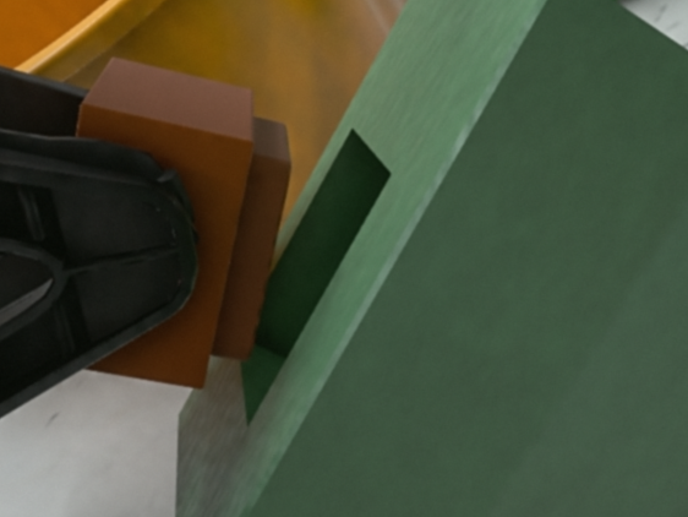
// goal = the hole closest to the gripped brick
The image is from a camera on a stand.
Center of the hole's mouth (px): [304, 264]
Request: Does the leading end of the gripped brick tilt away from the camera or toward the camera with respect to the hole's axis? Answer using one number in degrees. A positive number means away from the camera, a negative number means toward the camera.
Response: -5
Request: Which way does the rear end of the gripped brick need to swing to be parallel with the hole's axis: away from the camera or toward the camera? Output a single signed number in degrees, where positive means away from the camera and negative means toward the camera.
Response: -5
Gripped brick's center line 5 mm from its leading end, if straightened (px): [234, 221]
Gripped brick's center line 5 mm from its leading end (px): [230, 231]
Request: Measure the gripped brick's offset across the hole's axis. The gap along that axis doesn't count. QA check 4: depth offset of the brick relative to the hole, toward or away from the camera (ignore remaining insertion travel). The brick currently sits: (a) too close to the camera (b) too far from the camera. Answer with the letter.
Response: b
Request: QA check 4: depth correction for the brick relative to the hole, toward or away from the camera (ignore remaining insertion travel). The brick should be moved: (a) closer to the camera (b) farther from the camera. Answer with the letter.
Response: a
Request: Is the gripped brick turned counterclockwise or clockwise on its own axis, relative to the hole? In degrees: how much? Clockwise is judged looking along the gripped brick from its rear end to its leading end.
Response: Clockwise, 5 deg
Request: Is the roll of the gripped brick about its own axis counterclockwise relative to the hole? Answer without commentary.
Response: No
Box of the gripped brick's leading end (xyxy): [248, 119, 293, 371]
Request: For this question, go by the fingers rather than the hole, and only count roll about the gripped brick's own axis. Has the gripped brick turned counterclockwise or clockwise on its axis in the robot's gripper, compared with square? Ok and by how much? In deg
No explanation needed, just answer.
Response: 0 deg
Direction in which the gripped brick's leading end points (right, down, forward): [0.96, 0.18, 0.23]
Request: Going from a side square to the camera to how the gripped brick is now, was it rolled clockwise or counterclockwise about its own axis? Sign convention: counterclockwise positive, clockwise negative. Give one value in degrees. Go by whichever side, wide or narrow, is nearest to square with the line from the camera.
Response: -17
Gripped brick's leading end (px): [268, 238]
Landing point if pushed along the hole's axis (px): [297, 254]
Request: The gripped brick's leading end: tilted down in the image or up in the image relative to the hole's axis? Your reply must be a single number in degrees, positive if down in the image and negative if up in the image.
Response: -16
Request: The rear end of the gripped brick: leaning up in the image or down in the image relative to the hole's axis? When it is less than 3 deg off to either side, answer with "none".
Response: Down
